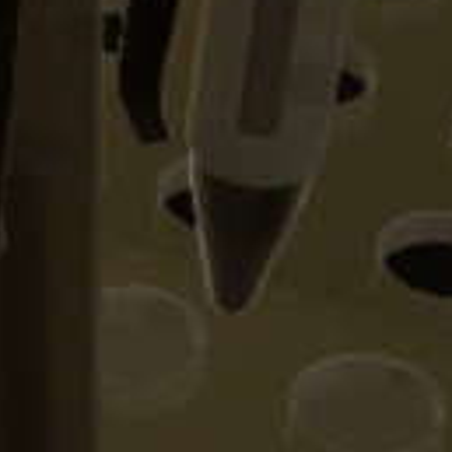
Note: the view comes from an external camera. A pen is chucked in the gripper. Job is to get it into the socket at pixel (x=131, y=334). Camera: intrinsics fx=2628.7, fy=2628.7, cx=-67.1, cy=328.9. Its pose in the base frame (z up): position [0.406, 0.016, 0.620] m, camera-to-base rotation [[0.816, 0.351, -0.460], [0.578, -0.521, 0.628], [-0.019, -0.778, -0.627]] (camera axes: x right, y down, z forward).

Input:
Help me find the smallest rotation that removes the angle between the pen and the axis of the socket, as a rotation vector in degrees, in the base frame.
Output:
[2, -4, 0]

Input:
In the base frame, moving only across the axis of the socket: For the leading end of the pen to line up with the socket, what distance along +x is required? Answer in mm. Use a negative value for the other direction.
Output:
-5.0

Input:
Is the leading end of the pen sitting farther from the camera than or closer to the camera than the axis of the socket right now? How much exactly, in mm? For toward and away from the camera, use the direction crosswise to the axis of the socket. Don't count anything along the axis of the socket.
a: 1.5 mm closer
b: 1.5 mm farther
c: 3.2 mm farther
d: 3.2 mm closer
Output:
c

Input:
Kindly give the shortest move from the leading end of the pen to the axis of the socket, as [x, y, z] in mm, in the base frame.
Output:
[-5.0, -6.5, 0.0]

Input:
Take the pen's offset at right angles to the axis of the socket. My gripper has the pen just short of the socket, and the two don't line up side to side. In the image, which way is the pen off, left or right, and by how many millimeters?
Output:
Right, 7.5 mm

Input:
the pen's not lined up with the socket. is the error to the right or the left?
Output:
to the right

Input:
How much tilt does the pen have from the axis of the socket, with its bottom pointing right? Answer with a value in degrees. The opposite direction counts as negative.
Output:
-4

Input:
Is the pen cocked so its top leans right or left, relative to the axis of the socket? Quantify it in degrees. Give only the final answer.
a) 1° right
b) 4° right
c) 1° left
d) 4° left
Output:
b
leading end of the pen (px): [230, 305]
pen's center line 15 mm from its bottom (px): [254, 149]
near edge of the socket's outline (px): [128, 379]
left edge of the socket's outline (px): [60, 330]
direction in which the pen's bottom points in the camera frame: [-0.05, 0.77, 0.64]
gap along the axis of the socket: 0.9 mm
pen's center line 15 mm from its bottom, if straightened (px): [240, 147]
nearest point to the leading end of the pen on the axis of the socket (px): [132, 325]
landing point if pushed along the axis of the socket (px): [229, 313]
